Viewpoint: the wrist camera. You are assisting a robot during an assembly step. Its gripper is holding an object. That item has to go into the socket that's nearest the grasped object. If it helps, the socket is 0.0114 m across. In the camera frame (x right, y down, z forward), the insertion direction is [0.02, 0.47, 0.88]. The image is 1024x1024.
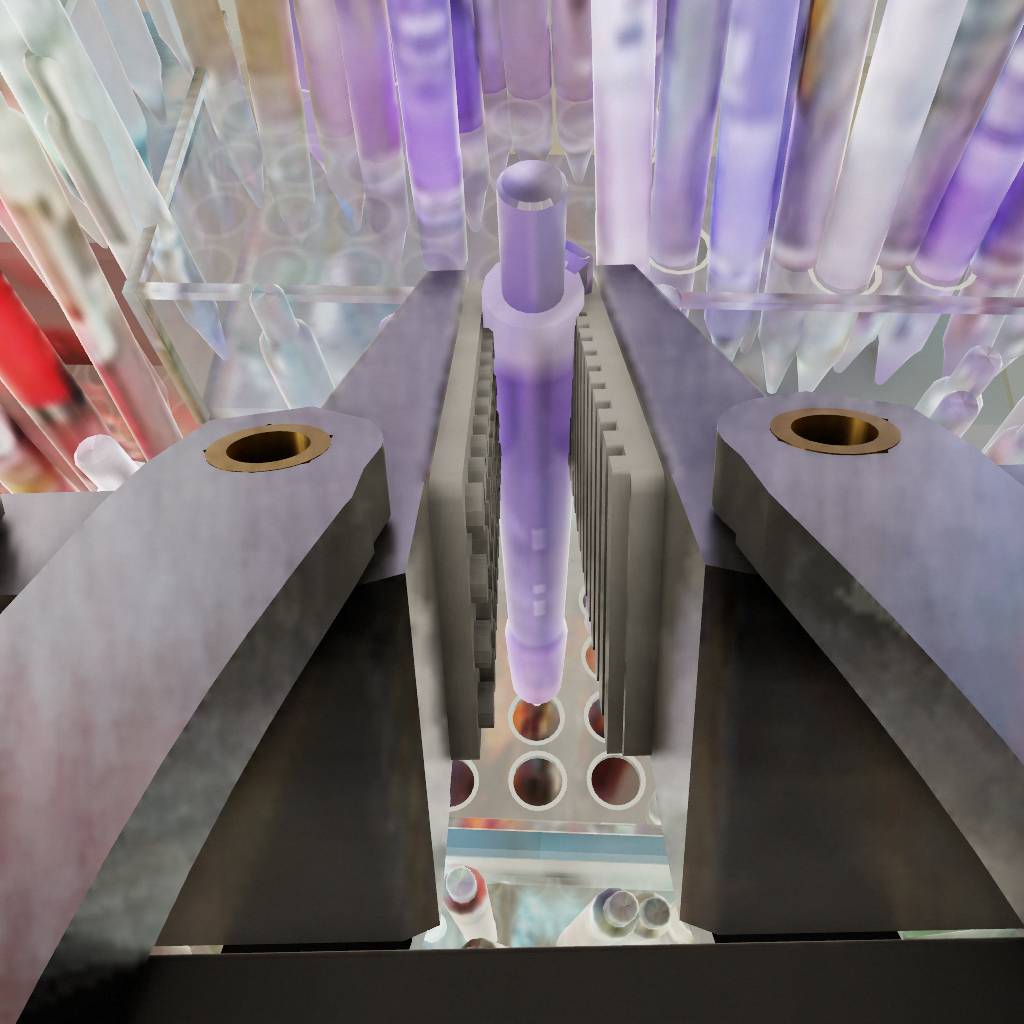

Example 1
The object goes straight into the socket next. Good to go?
Yes. It's lined up and straight, so slide it straight in.
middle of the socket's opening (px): (536, 716)
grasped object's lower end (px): (537, 702)
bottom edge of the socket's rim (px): (536, 740)
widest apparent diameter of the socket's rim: 48 px
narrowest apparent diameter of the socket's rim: 47 px
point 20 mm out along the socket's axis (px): (536, 692)
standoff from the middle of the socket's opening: 17.3 mm
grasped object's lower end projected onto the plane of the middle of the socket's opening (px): (536, 723)
